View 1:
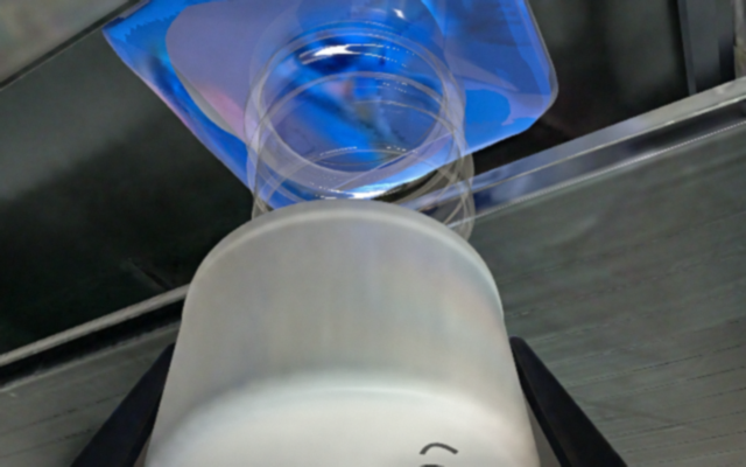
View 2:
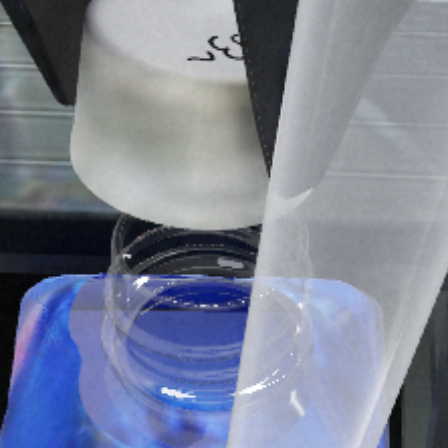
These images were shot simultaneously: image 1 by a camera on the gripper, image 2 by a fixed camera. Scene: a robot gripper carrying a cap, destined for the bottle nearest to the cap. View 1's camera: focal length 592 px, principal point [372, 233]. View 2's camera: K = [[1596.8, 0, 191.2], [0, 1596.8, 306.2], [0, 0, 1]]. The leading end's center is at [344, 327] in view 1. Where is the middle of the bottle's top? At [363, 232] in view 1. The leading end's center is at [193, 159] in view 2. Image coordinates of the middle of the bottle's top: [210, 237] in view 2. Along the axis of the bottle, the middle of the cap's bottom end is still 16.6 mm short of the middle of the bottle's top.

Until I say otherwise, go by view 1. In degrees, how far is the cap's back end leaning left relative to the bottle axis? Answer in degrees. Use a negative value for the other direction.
0
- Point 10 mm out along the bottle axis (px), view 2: [210, 194]
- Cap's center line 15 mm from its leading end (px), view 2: [202, 79]
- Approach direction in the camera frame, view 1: [-0.03, -0.74, 0.67]
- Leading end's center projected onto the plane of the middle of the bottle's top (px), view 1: [344, 233]
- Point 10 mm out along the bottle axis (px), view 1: [365, 285]
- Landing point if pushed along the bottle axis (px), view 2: [195, 232]
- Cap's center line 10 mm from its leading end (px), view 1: [344, 388]

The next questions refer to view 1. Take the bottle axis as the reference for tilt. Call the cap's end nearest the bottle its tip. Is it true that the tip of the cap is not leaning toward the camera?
Yes

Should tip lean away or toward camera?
toward
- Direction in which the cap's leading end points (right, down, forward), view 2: [-0.10, 0.79, 0.61]

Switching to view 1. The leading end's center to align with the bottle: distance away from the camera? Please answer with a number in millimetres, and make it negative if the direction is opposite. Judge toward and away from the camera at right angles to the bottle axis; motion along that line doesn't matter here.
-0.2

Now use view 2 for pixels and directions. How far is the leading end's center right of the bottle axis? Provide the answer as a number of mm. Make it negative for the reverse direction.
-2.6
